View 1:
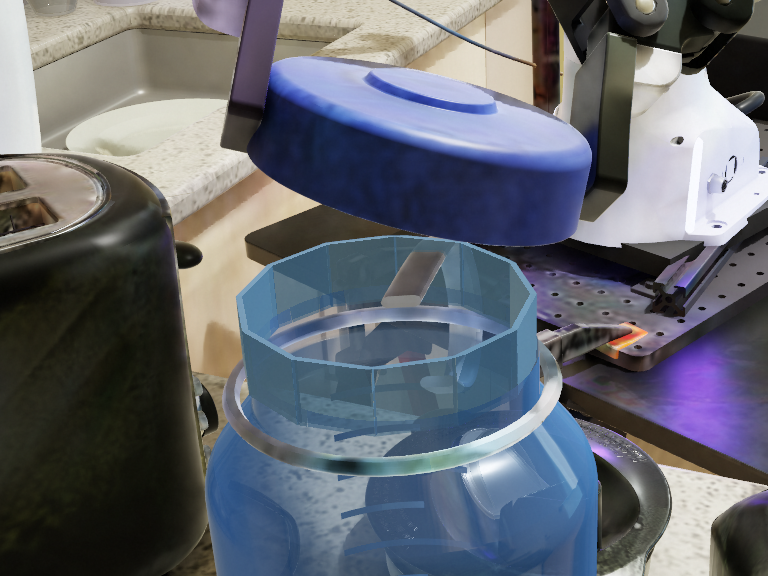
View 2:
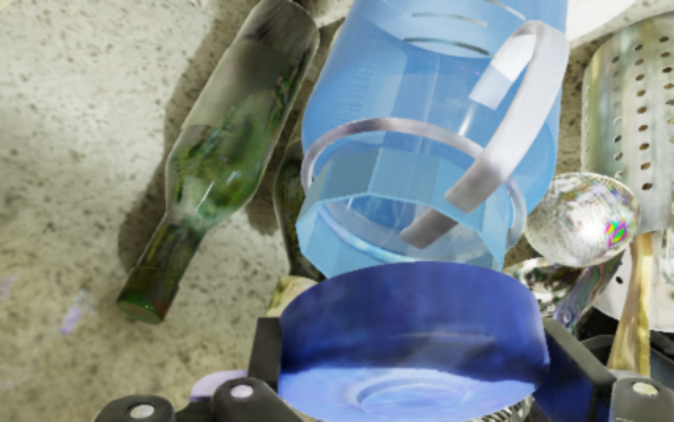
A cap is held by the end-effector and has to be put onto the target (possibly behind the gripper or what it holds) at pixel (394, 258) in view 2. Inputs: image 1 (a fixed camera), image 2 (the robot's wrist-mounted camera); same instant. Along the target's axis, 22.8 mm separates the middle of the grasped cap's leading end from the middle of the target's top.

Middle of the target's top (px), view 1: [383, 295]
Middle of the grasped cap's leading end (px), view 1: [412, 188]
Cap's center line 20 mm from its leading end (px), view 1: [434, 100]
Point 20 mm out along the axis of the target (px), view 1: [379, 212]
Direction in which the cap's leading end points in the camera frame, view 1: [-0.22, 0.91, 0.36]
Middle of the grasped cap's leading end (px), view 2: [407, 323]
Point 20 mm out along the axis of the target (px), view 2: [380, 314]
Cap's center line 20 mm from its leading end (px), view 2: [414, 392]
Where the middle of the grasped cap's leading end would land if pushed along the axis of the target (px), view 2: [421, 256]
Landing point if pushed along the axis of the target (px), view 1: [416, 282]
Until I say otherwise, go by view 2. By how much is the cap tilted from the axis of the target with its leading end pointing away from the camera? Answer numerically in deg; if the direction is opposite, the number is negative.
2
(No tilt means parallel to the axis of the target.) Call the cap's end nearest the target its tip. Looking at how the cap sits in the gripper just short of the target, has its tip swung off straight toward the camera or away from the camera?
Its tip has swung 2° away from the camera.
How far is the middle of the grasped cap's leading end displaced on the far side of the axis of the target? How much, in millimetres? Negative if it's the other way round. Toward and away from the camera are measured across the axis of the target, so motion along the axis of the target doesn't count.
-5
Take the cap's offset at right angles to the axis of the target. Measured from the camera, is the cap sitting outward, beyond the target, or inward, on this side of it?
Inward
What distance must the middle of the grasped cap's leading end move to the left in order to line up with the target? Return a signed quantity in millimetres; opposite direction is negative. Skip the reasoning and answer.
8
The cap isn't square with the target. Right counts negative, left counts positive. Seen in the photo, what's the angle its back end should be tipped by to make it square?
16°
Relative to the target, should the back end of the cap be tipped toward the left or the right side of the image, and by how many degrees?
Toward the left side, 16 degrees
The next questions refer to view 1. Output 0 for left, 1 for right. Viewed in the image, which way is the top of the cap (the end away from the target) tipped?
1
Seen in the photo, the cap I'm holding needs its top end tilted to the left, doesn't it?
Yes
